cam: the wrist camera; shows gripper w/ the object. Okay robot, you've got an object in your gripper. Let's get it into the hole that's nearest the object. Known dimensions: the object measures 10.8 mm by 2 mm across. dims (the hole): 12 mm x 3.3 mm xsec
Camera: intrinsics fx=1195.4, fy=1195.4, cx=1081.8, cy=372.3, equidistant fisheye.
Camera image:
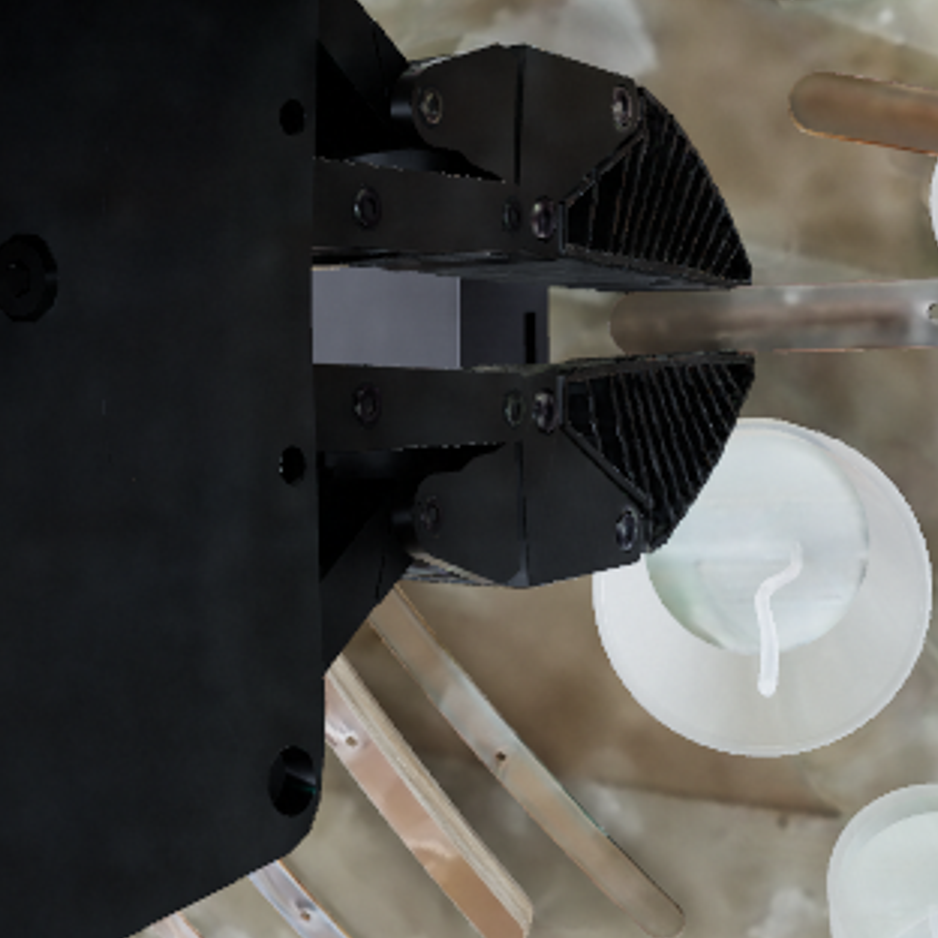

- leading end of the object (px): (610, 324)
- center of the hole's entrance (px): (530, 345)
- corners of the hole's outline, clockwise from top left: (524, 310), (536, 310), (536, 380), (525, 380)
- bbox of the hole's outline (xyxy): [524, 310, 536, 380]
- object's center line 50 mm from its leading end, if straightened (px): (881, 318)
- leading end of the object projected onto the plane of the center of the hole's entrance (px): (535, 326)
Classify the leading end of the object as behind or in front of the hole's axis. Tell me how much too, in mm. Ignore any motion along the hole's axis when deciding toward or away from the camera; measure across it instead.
behind, 1.6 mm
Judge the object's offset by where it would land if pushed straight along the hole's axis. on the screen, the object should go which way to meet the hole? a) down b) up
a
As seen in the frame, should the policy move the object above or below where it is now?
Below
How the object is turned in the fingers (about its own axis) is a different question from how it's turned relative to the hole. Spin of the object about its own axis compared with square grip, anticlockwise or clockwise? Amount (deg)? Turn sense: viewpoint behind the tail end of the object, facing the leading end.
clockwise, 1 degree
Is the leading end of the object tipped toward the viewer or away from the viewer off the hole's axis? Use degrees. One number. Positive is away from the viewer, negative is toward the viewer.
-7
